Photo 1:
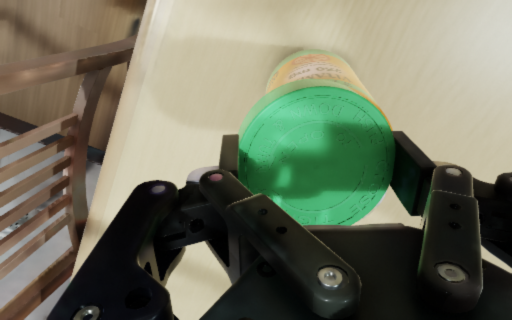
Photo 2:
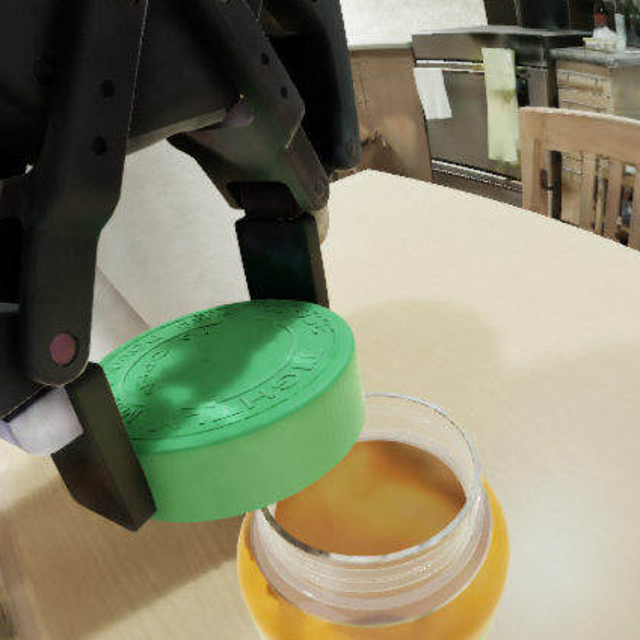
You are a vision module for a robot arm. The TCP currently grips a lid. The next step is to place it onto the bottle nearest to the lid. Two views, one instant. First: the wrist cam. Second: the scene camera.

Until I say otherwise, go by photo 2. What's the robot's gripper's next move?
Swing the lid's tail end 8° toward the viewer, pivoting on its leading end. Move the lid 33.4 mm to the right and 5.5 mm toward the viewer. Then slide it straight on.
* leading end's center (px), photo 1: (308, 153)
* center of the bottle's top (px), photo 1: (333, 184)
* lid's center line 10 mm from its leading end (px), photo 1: (312, 160)
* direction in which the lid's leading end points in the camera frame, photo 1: [-0.05, -0.37, 0.93]
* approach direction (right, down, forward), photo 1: [0.06, -0.44, 0.89]
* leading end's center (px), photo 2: (224, 422)
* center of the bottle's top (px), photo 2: (367, 465)
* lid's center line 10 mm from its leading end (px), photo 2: (213, 388)
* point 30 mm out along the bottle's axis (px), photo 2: (356, 375)
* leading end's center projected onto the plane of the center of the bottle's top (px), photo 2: (244, 478)
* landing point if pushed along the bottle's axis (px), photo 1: (305, 136)
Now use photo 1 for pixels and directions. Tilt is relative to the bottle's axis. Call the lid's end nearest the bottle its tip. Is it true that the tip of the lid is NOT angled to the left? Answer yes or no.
no
